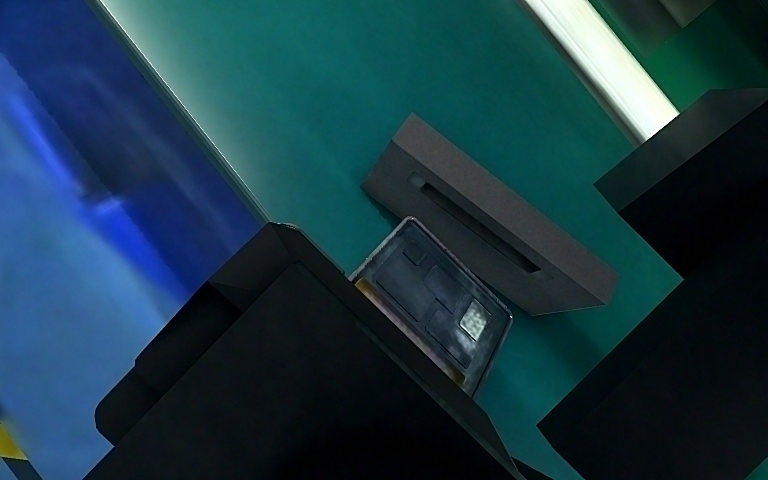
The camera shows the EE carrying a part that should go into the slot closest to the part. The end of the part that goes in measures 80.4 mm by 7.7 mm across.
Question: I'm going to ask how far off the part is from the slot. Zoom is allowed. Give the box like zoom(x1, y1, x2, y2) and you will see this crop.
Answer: zoom(360, 160, 610, 410)
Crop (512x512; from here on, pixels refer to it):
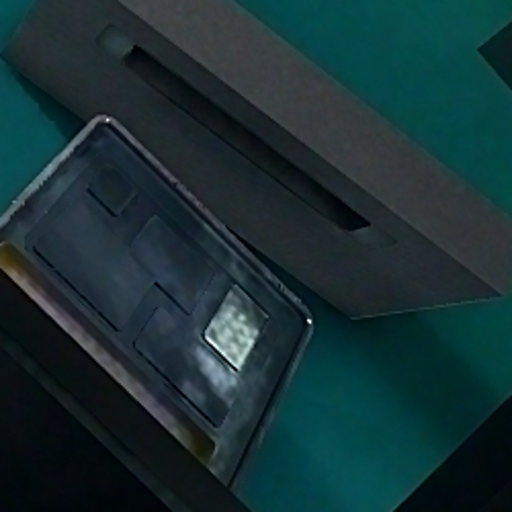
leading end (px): (204, 218)
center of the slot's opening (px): (245, 142)
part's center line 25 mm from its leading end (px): (163, 278)
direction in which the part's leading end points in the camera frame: [0.53, -0.55, 0.64]
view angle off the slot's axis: 59°
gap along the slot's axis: 26.8 mm
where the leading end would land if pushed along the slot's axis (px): (246, 143)
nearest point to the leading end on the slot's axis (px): (204, 217)
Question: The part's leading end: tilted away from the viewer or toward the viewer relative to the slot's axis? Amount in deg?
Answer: away, 19°
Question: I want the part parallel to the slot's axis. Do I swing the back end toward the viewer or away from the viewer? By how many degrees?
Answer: away, 19°
